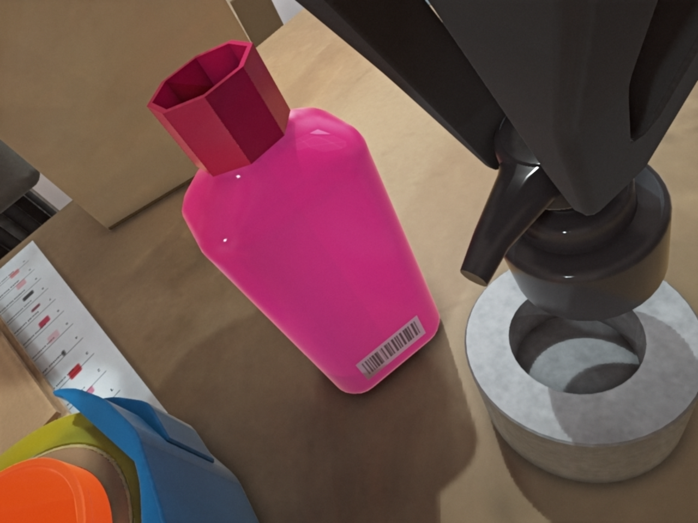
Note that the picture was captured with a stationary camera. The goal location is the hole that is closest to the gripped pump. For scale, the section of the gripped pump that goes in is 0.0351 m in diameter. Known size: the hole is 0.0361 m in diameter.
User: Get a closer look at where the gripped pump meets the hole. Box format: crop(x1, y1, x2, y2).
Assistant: crop(388, 130, 698, 440)
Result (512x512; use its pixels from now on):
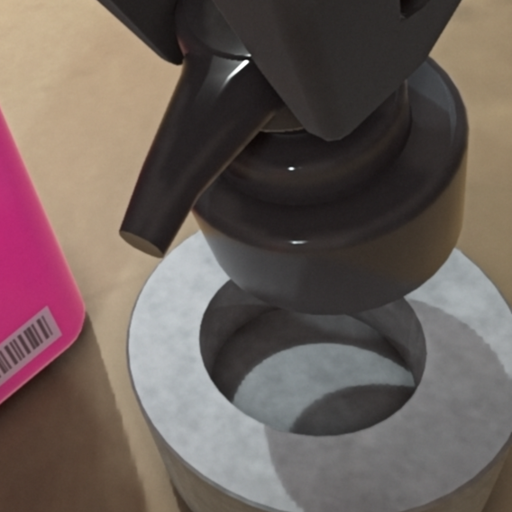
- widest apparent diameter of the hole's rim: 228 px
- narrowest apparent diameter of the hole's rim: 178 px
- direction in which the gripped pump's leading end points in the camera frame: [0.50, 0.47, 0.73]

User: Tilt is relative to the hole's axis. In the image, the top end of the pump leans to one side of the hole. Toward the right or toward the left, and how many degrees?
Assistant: Toward the left, 5°
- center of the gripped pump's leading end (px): (323,208)

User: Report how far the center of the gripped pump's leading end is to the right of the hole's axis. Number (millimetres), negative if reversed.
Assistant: 3.2

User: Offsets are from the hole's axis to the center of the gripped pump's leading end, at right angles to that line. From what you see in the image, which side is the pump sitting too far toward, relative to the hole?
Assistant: The right
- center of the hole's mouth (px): (305,338)
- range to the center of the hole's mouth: 14.9 cm
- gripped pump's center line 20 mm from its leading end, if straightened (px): (322,118)

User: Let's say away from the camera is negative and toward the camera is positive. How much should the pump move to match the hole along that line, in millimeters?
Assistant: +6.9 mm

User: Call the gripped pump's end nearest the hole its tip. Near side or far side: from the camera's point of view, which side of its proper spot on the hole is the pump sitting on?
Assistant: Far side

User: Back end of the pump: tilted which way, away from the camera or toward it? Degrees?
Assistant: Toward the camera, 9°

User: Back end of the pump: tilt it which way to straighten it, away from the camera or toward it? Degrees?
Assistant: Away from the camera, 9°
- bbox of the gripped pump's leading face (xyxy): [205, 114, 463, 315]
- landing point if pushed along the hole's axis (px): (324,306)
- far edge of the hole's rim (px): (303,255)
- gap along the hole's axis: 29.1 mm
